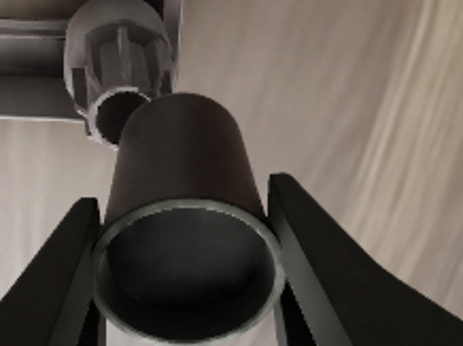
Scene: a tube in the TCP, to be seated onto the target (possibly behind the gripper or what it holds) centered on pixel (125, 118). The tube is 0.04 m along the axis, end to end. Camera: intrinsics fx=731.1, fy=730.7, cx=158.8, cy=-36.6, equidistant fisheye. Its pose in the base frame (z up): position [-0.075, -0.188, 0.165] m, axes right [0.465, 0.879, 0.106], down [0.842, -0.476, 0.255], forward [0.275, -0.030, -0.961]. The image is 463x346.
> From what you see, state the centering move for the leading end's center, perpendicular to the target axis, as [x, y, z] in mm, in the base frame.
[-8.0, -7.1, 0.0]
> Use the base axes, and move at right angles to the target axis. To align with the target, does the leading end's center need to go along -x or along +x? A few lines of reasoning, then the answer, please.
Move right ≈ -9.2 mm, along [0.30, 0.95, 0.00]
Move farther from the camera ≈ -5.5 mm, along [0.95, -0.30, 0.00]
x: -9.2 × 0.3 + -5.5 × 0.95 = -8.0 mm
Answer: -x
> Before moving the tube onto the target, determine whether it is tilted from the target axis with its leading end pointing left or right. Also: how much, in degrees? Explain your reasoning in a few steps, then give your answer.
Leading end at (181, 143)
30 mm back along its center line: (185, 238)
If it were straight, that would be at (207, 237)
The difference has a component of 21.9 px left
At about 6.68 px/mm, that's 21.9 / 6.68 = 3.3 mm
Its rear end leans asin(3.3 / 30) = 6° that way, so its leading end points right
Answer: 6° right
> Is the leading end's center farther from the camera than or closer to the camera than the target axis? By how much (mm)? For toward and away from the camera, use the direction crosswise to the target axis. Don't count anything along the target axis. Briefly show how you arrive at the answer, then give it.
Leading end at (181, 143), target at (125, 118)
Gap along the axis ≈ 3.9 mm
Pushed straight on, it lands at (178, 133)
Its miss has a component of 25.6 px farther from the camera
Scale that way ≈ 4.63 px/mm
Offset = 25.6 / 4.63 = 5.5 mm
Answer: 5.5 mm farther
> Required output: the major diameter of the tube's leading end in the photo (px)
121
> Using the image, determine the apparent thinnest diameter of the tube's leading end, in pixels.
104
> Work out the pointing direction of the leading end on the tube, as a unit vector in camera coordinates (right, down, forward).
[0.00, -0.26, 0.97]
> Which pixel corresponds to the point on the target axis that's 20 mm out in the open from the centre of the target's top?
(133, 173)
